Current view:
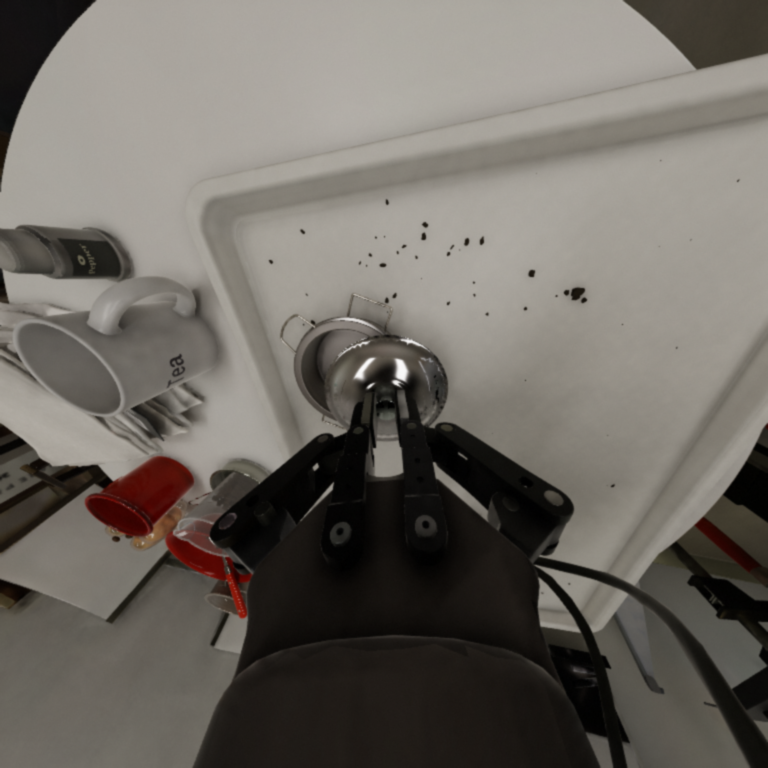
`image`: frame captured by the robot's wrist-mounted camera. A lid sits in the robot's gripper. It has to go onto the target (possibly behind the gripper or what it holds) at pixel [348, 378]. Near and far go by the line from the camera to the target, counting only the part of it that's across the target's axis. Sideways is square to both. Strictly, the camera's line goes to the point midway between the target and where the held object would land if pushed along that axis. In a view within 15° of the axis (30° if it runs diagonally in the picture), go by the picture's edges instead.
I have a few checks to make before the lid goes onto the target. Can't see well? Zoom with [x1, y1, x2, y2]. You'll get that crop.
[250, 200, 560, 510]
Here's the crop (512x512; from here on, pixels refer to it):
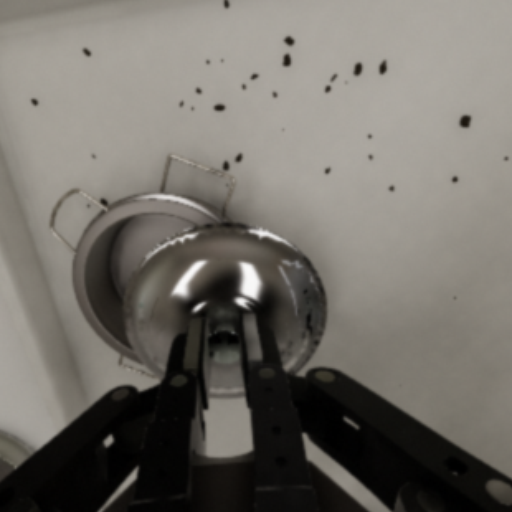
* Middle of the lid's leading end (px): [225, 321]
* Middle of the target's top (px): [162, 295]
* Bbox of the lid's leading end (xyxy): [123, 222, 326, 397]
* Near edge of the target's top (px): [196, 208]
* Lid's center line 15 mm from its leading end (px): [225, 339]
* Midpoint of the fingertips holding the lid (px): [224, 333]
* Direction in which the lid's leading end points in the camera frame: [0.00, -0.48, 0.88]
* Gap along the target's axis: 15.0 mm
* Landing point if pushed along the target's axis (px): [228, 307]
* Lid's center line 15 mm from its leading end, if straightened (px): [220, 338]
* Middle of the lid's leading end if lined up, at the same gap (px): [153, 308]

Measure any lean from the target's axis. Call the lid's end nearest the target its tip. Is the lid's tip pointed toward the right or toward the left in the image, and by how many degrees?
Toward the left, 7.6°
